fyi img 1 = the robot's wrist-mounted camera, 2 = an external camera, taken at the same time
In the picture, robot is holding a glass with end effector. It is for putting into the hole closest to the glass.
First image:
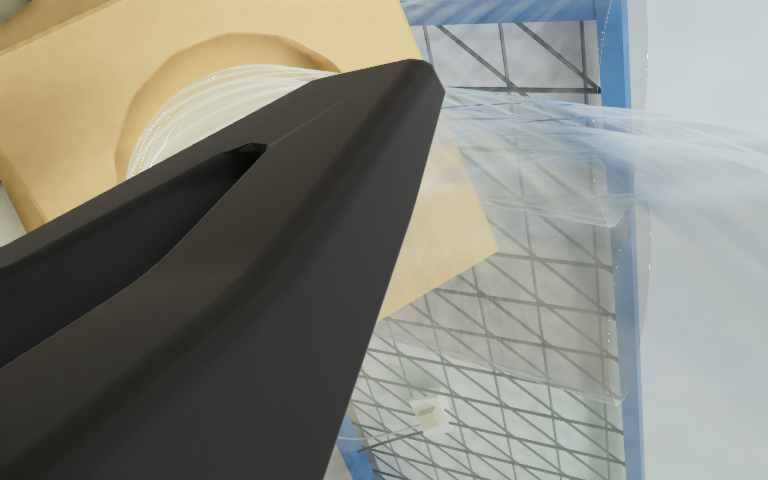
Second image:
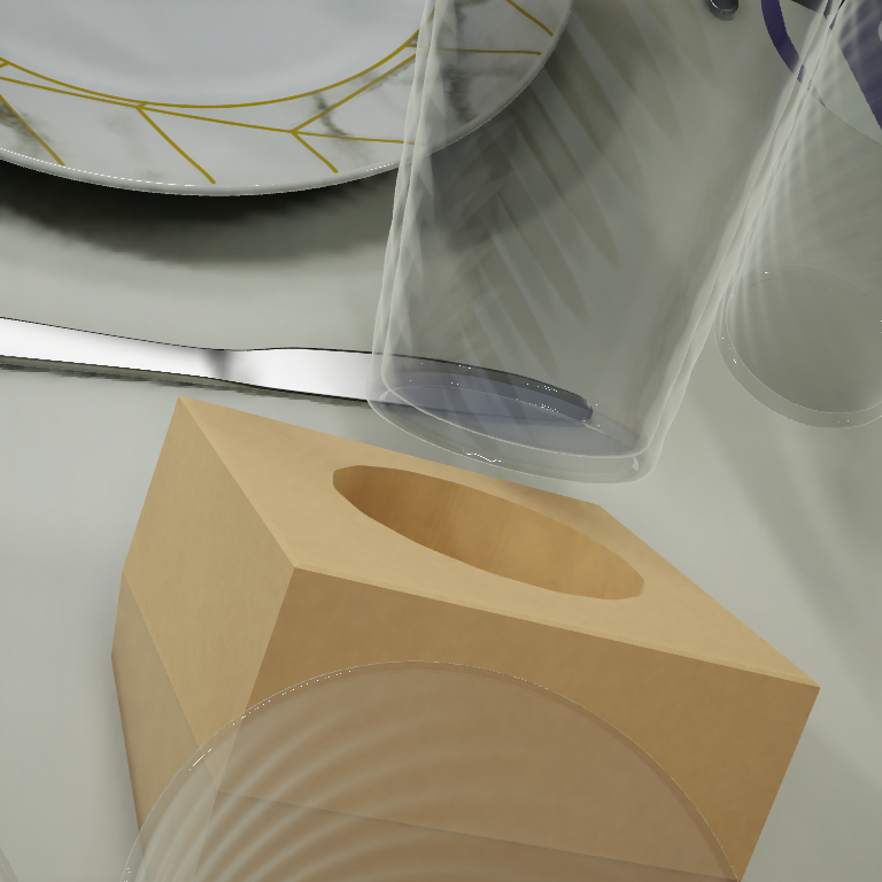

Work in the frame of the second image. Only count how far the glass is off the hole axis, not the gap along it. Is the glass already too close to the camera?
No

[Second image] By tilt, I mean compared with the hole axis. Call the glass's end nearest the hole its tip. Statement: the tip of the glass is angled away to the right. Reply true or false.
true

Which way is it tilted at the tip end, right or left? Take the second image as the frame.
right

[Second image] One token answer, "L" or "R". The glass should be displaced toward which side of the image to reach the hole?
R

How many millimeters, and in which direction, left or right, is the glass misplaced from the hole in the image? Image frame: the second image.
2.8 mm, left

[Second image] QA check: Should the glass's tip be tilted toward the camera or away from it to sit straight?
The tip should be tilted 4° toward the camera.
